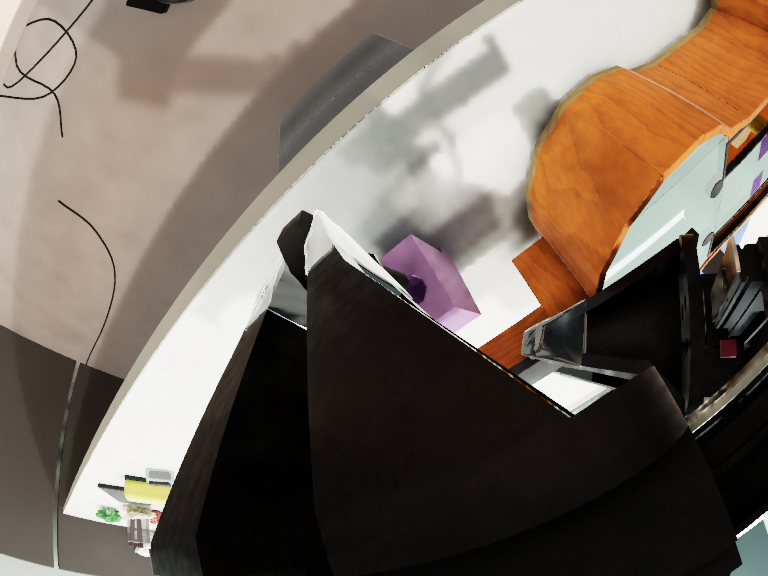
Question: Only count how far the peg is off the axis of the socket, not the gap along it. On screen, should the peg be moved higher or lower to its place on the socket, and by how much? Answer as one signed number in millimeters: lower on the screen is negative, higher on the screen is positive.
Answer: -2 mm
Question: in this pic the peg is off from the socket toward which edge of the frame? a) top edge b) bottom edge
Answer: a
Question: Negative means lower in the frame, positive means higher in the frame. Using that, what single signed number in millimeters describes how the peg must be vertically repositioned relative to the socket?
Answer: -2 mm
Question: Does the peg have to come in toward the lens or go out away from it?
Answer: in
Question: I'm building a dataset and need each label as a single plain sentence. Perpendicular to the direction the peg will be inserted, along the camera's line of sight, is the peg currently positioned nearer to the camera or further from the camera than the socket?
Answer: It is positioned further from the camera.
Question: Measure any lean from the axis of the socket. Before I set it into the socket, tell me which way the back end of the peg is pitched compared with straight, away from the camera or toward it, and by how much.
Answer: Toward the camera by 6°
